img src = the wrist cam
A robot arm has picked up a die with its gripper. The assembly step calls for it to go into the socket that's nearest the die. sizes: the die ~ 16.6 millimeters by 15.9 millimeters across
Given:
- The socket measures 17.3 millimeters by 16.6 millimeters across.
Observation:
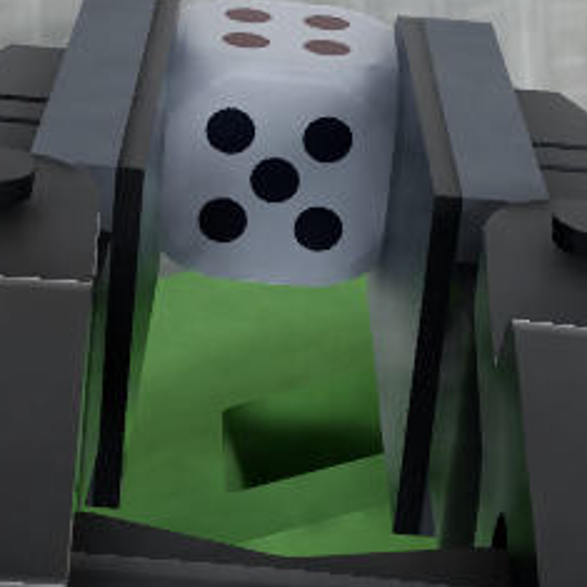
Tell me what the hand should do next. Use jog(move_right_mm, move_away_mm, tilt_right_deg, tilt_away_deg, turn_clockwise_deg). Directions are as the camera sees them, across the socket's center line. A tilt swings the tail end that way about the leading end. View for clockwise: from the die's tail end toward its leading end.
jog(0.9, 3.6, -20, 7, -4)
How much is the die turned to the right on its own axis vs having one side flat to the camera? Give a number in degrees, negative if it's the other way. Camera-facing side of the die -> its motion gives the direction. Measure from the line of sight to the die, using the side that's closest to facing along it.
1
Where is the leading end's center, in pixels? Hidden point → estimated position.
[266, 243]
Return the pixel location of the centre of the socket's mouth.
[329, 421]
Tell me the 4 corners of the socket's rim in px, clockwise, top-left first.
[221, 408], [425, 353], [450, 435], [224, 495]
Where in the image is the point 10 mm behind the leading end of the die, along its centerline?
[278, 117]
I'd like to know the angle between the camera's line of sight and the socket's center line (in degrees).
67
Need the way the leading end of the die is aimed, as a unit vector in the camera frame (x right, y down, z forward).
[-0.08, 0.94, 0.33]
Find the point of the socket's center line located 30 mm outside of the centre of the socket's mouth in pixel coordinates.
[225, 59]
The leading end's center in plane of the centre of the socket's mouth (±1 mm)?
No
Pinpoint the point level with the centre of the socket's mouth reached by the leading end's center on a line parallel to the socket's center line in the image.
[323, 442]
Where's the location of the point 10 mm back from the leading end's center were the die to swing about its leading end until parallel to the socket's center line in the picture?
[230, 117]
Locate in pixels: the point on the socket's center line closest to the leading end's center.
[273, 225]
